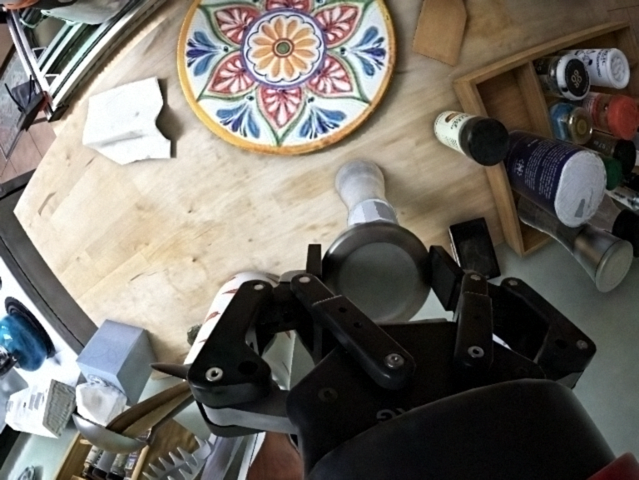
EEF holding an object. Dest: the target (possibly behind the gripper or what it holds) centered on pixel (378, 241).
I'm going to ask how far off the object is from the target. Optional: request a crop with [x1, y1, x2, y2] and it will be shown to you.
[260, 170, 460, 370]
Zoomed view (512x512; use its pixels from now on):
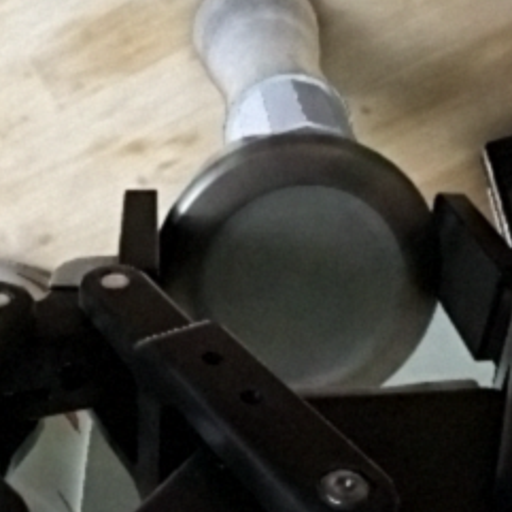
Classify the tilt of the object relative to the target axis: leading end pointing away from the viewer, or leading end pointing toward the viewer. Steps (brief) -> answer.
Leading end at (264, 215)
50 mm back along its center line: (293, 269)
If it were straight, that would be at (285, 321)
The difference has a component of 43.1 px toward the viewer
At about 3.47 px/mm, that's 43.1 / 3.47 = 12.4 mm
Its rear end leans asin(12.4 / 50) = 14° that way, so its leading end points away from the viewer
Final answer: Away
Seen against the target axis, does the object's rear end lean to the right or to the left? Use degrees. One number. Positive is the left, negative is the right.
-5
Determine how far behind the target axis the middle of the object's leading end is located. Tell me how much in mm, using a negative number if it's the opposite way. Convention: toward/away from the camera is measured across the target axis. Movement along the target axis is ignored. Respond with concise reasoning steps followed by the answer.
Leading end at (264, 215), target at (304, 183)
Gap along the axis ≈ 22.7 mm
Pushed straight on, it lands at (257, 179)
Its miss has a component of 15.6 px toward the viewer
Scale that way ≈ 2.79 px/mm
Offset = 15.6 / 2.79 = 5.6 mm
Final answer: -5.6
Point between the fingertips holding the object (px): (291, 220)
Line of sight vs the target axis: 29 degrees
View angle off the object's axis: 16 degrees
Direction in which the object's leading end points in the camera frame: [0.01, -0.20, 0.98]
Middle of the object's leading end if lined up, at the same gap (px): (315, 219)
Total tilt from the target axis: 15 degrees
